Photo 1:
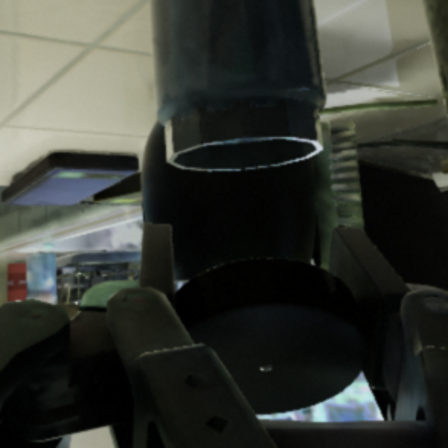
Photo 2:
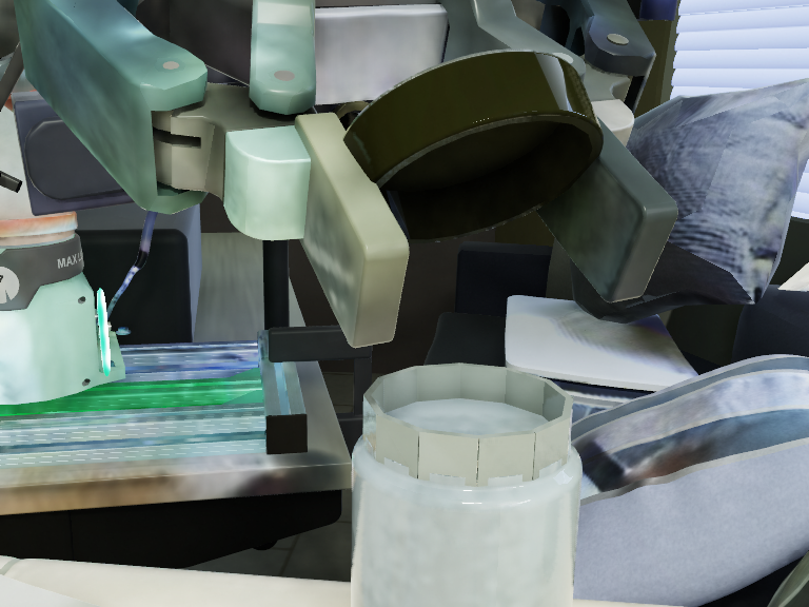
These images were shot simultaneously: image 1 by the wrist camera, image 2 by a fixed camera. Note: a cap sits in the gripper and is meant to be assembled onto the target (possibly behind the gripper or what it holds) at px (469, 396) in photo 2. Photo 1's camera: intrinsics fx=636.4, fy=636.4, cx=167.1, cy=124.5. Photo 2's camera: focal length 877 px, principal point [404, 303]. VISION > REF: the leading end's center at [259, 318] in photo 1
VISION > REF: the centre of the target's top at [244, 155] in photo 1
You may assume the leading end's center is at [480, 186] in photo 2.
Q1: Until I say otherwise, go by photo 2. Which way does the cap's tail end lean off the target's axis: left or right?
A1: left
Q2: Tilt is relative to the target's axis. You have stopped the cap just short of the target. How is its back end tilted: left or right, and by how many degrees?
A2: Left, 20°
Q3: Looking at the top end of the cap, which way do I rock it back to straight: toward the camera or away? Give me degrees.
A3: Toward the camera, 32°
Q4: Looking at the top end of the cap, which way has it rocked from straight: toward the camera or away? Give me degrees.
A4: Away from the camera, 32°
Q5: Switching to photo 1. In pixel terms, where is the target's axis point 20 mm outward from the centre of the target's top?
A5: [252, 237]
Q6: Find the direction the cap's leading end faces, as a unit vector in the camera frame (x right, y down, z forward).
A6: [0.00, -0.63, 0.78]
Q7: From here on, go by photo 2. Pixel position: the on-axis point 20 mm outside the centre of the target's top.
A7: [473, 290]
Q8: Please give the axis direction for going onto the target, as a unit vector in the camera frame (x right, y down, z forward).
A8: [-0.02, 0.97, 0.25]
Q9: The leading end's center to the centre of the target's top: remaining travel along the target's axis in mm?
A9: 38.5 mm
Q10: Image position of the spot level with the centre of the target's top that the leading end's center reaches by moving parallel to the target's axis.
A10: [470, 398]
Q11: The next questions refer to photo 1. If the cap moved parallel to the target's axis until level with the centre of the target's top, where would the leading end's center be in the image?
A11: [243, 156]
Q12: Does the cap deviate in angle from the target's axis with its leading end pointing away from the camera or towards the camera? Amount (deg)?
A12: away, 37 deg
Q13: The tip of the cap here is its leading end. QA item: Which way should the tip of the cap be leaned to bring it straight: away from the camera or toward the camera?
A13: The tip should be leaned 37° toward the camera.
